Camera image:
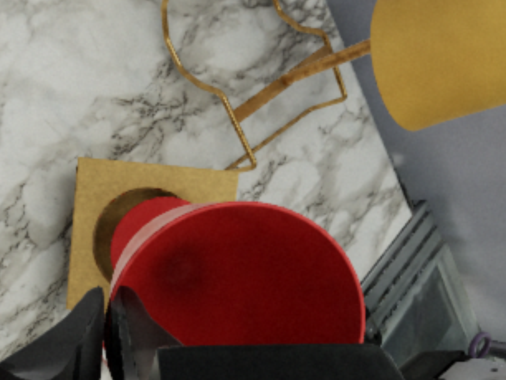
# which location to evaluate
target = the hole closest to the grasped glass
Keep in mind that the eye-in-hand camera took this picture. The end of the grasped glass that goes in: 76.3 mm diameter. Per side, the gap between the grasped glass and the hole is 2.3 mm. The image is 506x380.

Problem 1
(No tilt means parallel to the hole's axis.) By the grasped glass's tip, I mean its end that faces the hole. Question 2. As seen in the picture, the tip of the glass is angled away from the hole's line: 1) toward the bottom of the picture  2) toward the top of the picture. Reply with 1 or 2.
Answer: 2
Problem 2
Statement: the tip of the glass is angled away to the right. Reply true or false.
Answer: false
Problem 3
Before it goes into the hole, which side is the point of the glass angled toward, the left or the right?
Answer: It's angled toward the left.
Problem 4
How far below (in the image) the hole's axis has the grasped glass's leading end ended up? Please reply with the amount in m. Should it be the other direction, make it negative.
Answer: 0.0051
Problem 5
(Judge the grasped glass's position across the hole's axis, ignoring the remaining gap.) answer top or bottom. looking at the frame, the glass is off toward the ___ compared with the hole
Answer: bottom
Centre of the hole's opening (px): [147, 243]
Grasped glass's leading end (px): [164, 251]
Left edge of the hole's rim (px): [91, 243]
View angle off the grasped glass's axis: 12°
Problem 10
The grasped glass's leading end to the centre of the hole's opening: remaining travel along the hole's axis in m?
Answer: Can't tell exactly when looking along the axis: roughly 0.0000 to 0.0180 m. A look from the side would help.
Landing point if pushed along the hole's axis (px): [164, 250]
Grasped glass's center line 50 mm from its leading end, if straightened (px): [168, 258]
